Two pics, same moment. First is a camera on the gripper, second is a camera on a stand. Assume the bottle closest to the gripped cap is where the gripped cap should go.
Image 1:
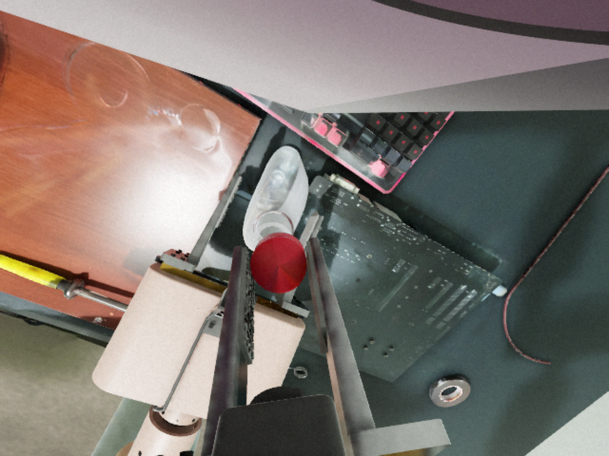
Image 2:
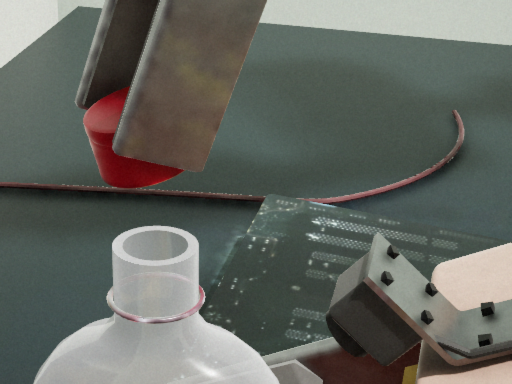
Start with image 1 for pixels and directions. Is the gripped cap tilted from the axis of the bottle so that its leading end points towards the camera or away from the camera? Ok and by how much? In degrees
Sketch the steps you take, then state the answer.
Leading end at (279, 258)
10 mm back along its center line: (279, 262)
If it were straight, that would be at (279, 267)
The difference has a component of 4.5 px towards the camera
At about 1.61 px/mm, that's 4.5 / 1.61 = 2.8 mm
Its rear end leans asin(2.8 / 10) = 16° that way, so its leading end points away from the camera
Answer: away, 16°
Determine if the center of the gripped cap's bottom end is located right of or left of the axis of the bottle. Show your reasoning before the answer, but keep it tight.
Leading end at (279, 258), bottle at (272, 239)
Gap along the axis ≈ 24.9 mm
Pushed straight on, it lands at (280, 240)
Its miss has a component of 7.4 px right
Scale that way ≈ 1.53 px/mm
Offset = 7.4 / 1.53 = 4.8 mm
Answer: right
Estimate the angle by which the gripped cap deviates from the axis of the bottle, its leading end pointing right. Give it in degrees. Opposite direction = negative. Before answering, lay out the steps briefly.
Leading end at (279, 258)
10 mm back along its center line: (279, 262)
If it were straight, that would be at (279, 267)
The difference has a component of 0.5 px left
At about 1.85 px/mm, that's 0.5 / 1.85 = 0.3 mm
Its rear end leans asin(0.3 / 10) = 2° that way, so its leading end points right
Answer: +2
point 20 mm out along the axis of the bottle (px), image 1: (271, 253)
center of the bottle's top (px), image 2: (155, 245)
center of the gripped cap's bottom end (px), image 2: (152, 159)
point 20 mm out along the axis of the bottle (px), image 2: (154, 182)
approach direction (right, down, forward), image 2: [-0.02, 0.91, 0.42]
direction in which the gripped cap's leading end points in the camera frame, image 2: [0.25, 0.84, 0.49]
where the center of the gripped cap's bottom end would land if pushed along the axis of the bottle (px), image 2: (153, 237)
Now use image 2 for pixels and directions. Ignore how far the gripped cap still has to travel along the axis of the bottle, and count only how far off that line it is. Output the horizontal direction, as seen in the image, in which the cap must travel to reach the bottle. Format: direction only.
right
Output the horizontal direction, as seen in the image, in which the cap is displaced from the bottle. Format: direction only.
left
